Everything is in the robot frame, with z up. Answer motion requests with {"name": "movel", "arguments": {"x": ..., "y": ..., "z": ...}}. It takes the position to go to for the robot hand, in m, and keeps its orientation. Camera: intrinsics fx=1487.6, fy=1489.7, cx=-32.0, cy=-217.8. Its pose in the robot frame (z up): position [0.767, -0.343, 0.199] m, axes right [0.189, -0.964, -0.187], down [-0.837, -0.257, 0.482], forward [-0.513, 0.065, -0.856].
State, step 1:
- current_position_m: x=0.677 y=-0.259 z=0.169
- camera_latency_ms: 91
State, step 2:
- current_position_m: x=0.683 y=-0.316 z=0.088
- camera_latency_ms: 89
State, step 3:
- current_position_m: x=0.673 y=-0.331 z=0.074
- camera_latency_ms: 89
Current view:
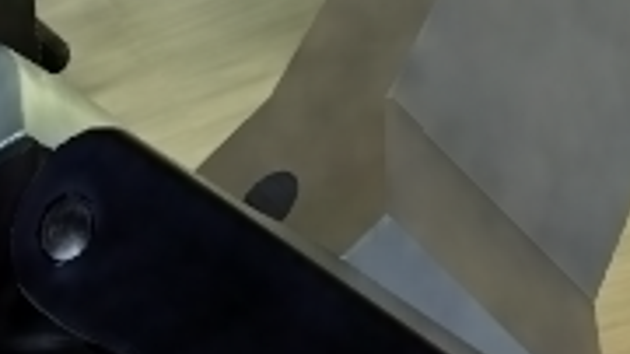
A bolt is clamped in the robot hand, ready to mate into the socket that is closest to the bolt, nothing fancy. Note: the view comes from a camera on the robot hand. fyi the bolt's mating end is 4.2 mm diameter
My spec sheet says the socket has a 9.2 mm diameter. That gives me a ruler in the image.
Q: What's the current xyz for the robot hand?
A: x=0.673 y=-0.331 z=0.074
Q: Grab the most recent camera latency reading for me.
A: 89 ms
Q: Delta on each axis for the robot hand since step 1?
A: x=-0.004 y=-0.072 z=-0.095
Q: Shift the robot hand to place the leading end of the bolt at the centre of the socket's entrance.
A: {"name": "movel", "arguments": {"x": 0.658, "y": -0.359, "z": 0.071}}
